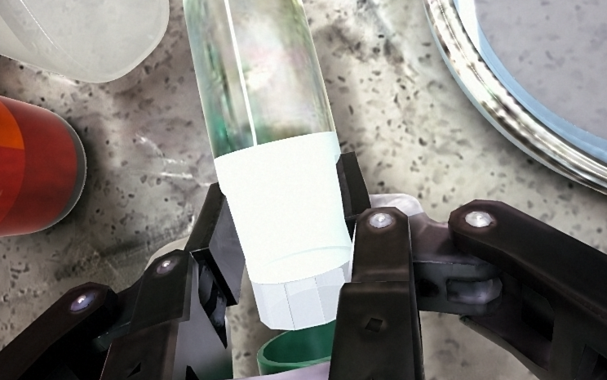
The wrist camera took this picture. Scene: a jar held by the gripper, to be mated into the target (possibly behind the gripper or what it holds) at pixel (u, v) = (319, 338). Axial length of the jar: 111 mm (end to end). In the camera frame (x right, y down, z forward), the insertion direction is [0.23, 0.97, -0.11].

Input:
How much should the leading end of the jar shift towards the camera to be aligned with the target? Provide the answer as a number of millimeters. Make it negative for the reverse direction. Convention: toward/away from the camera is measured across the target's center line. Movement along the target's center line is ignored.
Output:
3.4
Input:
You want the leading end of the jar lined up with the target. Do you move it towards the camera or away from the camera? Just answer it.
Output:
Towards
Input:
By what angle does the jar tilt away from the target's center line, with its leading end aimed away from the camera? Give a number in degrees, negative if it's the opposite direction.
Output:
9
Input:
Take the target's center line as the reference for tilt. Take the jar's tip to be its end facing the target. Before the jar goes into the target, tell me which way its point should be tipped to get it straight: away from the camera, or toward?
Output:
Toward
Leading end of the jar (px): (312, 304)
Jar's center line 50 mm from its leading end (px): (278, 162)
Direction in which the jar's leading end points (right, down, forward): [0.23, 0.97, 0.04]
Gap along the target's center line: 10.4 mm
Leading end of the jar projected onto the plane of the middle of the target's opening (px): (319, 335)
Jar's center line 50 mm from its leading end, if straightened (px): (280, 164)
